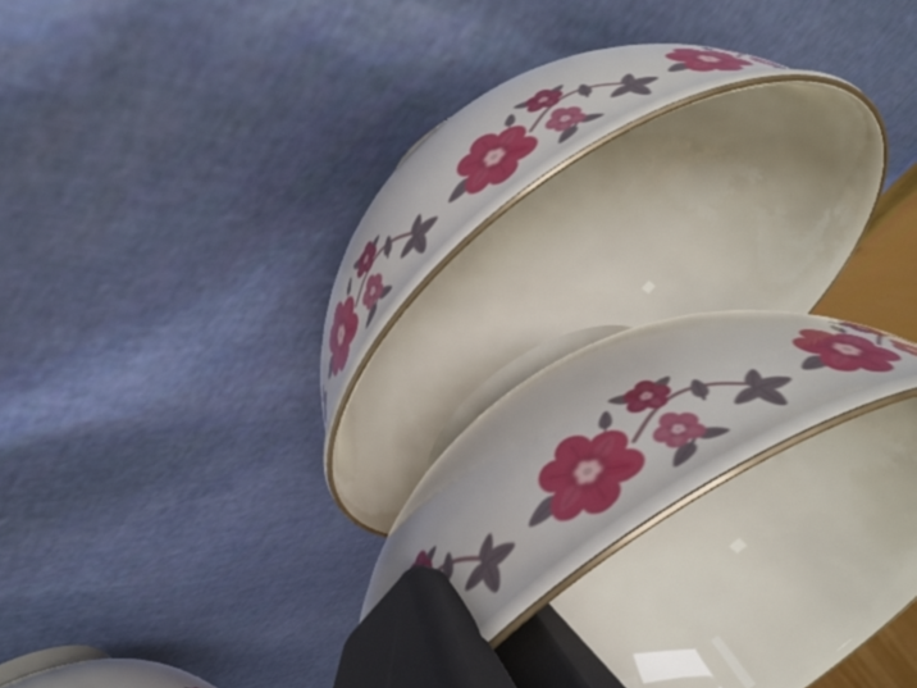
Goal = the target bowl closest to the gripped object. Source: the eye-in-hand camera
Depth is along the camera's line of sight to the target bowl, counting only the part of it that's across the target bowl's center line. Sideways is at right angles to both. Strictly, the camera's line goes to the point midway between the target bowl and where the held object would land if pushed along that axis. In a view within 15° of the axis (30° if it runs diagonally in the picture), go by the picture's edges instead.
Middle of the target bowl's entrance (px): (618, 348)
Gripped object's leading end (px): (547, 427)
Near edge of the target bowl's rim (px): (529, 196)
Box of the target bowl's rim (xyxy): [338, 87, 878, 532]
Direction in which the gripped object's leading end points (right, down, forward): [-0.44, -0.67, 0.60]
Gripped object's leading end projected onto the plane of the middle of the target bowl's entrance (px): (530, 402)
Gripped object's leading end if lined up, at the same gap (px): (636, 371)

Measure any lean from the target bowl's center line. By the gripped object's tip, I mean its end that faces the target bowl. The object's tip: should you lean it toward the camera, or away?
toward

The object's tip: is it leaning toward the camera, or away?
away
